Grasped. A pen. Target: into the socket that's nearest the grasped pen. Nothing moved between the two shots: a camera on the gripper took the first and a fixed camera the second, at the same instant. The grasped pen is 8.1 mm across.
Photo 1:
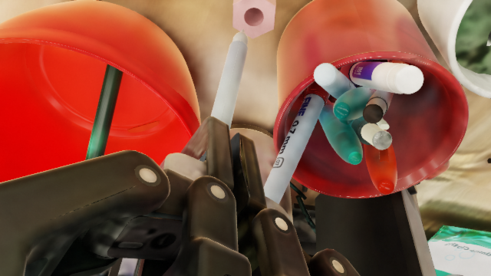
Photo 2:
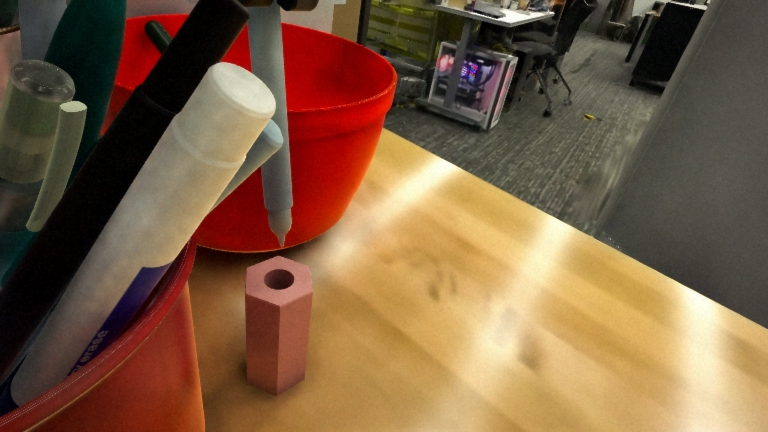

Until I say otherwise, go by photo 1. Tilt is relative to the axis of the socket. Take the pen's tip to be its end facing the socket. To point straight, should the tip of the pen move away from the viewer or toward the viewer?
away
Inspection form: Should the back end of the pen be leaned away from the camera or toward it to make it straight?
The back end should be leaned 10° toward the camera.
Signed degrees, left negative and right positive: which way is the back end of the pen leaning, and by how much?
-6°
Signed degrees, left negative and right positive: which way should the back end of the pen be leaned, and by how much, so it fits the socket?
+6°
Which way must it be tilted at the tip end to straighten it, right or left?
left
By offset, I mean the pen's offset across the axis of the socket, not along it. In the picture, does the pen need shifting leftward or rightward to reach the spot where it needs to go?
It needs shifting rightward.
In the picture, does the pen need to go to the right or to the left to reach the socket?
It needs to go to the right.
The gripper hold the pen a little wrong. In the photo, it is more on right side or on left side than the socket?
Left side
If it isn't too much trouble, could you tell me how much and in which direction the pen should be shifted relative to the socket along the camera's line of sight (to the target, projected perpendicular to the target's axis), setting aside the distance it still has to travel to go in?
1.8 mm toward the camera
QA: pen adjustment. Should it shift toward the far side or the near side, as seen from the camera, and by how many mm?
Near side, 1.8 mm
